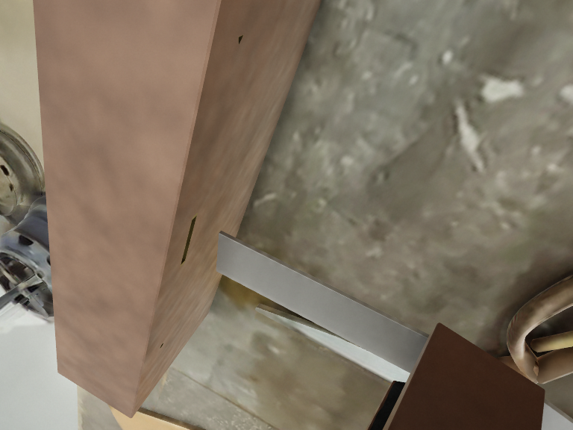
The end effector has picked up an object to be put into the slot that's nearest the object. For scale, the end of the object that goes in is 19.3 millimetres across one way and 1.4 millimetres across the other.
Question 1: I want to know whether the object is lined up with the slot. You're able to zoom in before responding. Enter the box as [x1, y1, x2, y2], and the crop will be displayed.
[90, 70, 380, 360]
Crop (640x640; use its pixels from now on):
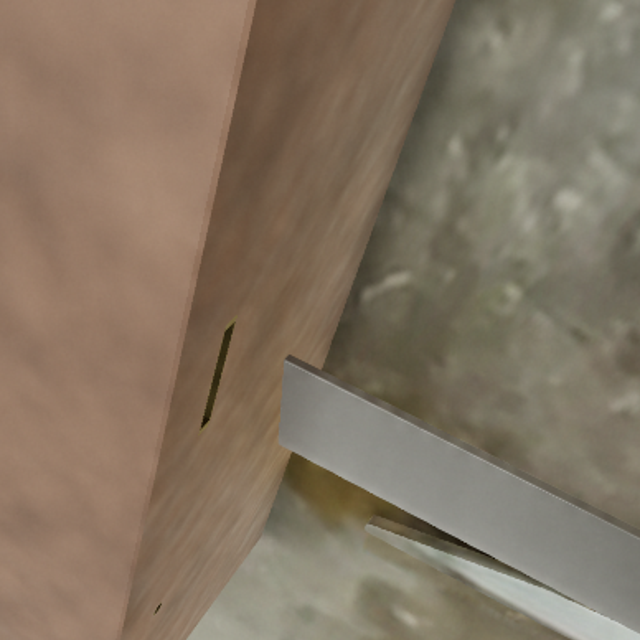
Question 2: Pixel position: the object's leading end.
(281, 399)
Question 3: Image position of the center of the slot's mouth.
(216, 378)
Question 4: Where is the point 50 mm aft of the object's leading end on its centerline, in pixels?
(606, 572)
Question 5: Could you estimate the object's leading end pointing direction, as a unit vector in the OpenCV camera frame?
[-0.88, -0.43, 0.20]
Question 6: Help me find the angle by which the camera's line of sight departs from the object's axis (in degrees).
72°
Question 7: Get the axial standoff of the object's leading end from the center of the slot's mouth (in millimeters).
8.1 mm
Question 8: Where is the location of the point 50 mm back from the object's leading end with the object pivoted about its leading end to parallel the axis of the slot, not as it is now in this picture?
(596, 579)
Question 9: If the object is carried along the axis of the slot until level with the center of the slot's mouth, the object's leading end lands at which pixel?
(232, 371)
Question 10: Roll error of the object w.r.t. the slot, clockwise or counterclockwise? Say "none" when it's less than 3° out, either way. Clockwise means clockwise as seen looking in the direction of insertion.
Counterclockwise
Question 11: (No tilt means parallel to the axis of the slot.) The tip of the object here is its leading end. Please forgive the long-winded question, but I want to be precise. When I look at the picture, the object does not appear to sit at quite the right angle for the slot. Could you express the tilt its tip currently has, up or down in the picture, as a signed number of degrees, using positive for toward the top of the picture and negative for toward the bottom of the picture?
-2°
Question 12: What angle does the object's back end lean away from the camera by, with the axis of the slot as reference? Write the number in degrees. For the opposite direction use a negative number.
-7
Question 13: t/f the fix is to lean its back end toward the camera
false
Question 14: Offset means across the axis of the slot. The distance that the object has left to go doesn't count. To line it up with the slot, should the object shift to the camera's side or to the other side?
the camera's side
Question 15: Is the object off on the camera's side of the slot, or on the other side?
the other side
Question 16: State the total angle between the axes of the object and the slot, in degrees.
7°
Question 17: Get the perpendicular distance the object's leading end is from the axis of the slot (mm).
5.8 mm
